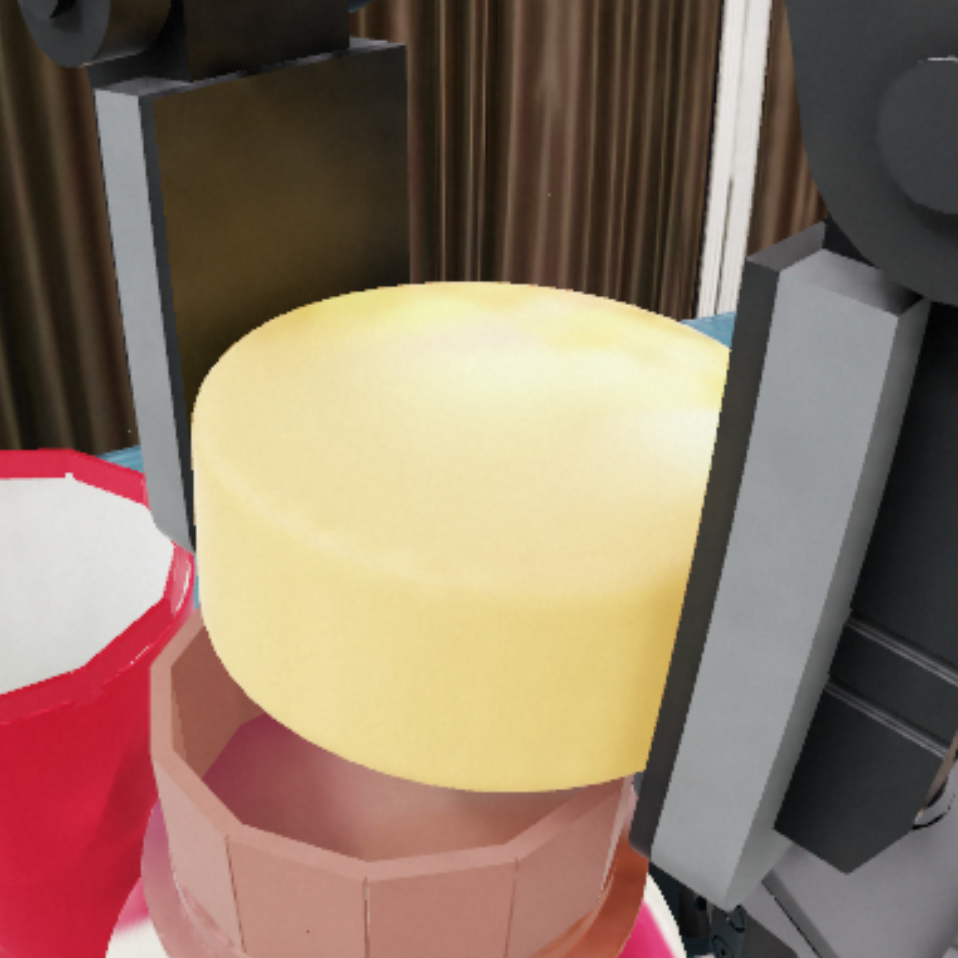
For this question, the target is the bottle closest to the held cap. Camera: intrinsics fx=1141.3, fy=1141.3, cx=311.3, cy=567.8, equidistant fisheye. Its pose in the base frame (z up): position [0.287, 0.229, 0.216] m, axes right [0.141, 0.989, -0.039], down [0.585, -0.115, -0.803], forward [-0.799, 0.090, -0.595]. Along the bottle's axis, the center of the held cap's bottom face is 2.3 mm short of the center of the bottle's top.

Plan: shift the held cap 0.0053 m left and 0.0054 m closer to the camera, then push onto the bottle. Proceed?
No. Swing the held cap's upper end 2° left, pivoting on its leading end. Then make that move, and guide it straight on.

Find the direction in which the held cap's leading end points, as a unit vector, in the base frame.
[0.02, -0.04, -1.00]

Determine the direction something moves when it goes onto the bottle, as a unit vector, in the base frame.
[0.00, 0.00, -1.00]

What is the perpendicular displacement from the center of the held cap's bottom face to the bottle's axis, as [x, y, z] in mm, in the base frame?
[3.9, -6.4, 0.0]

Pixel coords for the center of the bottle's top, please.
x=397, y=678

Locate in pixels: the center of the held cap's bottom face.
x=478, y=603

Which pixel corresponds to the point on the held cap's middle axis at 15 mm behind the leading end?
x=498, y=405

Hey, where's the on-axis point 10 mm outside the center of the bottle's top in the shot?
x=398, y=555

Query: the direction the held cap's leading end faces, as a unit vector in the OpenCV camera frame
[0.00, 0.82, 0.57]

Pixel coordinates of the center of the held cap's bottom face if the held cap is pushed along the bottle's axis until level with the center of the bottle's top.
x=477, y=629
